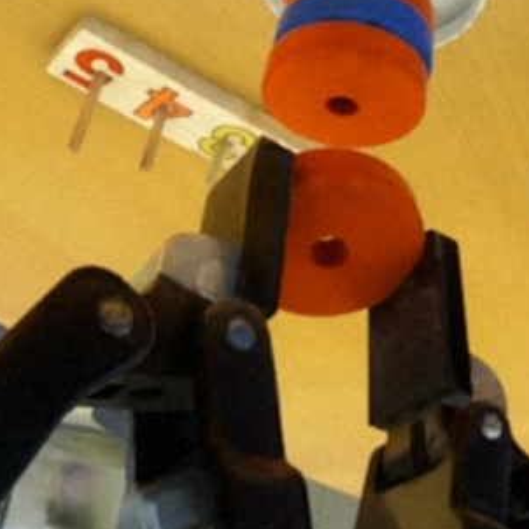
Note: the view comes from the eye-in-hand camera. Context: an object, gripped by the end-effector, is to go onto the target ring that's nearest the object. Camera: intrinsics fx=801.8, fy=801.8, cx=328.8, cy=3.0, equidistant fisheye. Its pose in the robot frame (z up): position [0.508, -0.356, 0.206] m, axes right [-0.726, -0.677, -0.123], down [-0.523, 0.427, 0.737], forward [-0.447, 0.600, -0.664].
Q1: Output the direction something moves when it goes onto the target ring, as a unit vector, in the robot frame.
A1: [0.00, 0.00, -1.00]
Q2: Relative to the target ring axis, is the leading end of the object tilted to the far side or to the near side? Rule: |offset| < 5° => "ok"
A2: Far side
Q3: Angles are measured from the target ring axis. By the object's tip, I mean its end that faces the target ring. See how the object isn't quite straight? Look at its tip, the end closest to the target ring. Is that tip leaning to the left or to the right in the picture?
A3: Left
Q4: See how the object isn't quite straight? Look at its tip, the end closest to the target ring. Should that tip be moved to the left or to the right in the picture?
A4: Right
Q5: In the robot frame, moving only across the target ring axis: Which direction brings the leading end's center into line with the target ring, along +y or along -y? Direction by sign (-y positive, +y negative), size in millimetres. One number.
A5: -2
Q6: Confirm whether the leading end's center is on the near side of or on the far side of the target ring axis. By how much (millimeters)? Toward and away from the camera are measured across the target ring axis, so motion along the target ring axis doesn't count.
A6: 2 mm to the near side
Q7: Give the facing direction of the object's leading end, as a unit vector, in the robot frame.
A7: [-0.13, 0.45, -0.88]
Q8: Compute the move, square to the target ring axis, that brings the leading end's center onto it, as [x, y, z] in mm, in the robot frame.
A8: [-1.6, 1.6, 0.0]
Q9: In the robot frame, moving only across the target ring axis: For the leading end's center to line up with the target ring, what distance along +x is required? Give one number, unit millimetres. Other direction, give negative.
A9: -2
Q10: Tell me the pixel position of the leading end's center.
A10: (324, 221)
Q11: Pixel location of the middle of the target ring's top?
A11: (342, 107)
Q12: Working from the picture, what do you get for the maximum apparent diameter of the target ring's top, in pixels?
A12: 163
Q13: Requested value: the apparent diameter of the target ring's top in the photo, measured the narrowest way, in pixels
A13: 94
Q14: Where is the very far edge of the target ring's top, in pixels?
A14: (336, 150)
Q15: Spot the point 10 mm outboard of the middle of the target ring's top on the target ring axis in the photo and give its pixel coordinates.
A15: (336, 144)
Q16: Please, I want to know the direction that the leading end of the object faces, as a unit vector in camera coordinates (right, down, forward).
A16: [-0.10, -0.39, 0.91]
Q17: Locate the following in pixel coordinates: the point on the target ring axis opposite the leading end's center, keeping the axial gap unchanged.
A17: (325, 226)
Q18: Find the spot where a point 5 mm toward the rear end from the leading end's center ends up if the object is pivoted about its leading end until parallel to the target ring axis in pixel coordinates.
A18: (321, 243)
